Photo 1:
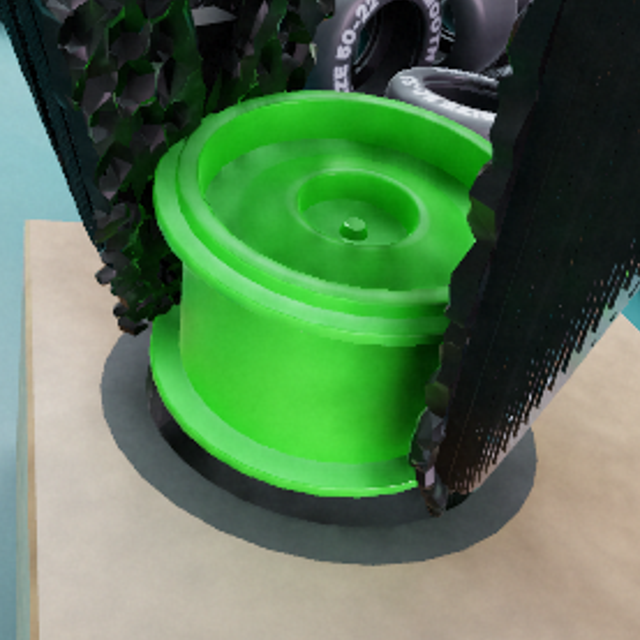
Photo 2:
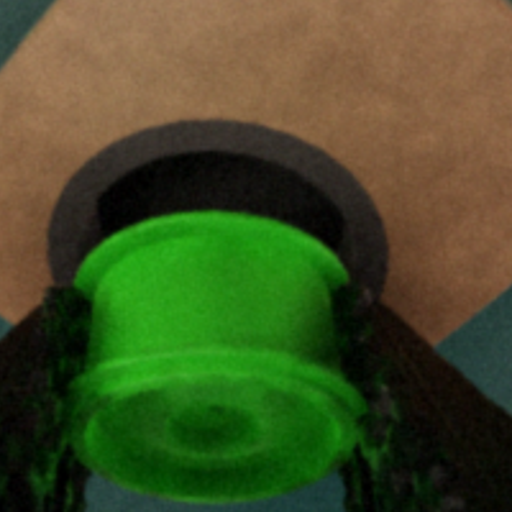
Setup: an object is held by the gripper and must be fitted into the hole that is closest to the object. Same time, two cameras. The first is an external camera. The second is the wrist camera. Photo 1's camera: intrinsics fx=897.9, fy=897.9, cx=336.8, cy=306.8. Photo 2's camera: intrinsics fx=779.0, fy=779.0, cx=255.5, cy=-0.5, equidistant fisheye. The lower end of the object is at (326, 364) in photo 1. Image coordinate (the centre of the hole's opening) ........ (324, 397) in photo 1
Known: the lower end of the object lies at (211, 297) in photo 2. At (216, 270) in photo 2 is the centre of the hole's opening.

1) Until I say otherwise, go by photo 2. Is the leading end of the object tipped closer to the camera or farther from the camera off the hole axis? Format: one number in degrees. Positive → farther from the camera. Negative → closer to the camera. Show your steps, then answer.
If it were straight, the object would be seen about 41° from end-on
It's seen about 51° from end-on
Its tail end leans 51 - 41 = 10° farther from the camera, so its leading end points closer to the camera
So: -10
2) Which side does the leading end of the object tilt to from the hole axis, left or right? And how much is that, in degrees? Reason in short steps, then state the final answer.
Leading end at (211, 297)
20 mm back along its center line: (213, 435)
If it were straight, that would be at (201, 416)
The difference has a component of 13.1 px right
At about 9.4 px/mm, that's 13.1 / 9.4 = 1.4 mm
Its tail end leans asin(1.4 / 20) = 4° that way, so its leading end points left
So: 4 degrees left
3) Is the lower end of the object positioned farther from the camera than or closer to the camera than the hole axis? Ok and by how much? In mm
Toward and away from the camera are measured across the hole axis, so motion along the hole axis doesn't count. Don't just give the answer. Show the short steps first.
Photo 2: leading end at (211, 297), hole at (216, 270)
Photo 1: leading end at (326, 364), hole at (324, 397)
Let g be the gap along the axis, d the offset away from photo 2's camera, and s the offset to the right in photo 2
s ≈ -0.2 mm
In photo 2 it looks 3.5 mm out along the axis: 0.63 g + 0.78 d = 3.5
In photo 1 it looks 3.3 mm out along the axis: 0.81 g - 0.51 d - 0.28 s = 3.3
Solving: g = 4.5 mm, d = 0.8 mm
So: 0.8 mm farther
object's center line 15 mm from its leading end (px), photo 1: (350, 245)
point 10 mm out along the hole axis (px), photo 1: (345, 316)
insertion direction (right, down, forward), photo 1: [-0.21, 0.84, 0.50]
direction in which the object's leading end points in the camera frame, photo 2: [-0.05, -0.49, 0.87]
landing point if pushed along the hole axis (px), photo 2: (213, 275)
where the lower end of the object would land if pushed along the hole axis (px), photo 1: (317, 399)
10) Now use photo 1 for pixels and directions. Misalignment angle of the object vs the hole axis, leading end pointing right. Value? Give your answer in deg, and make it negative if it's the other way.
2
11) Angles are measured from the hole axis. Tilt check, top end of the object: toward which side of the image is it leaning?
Left
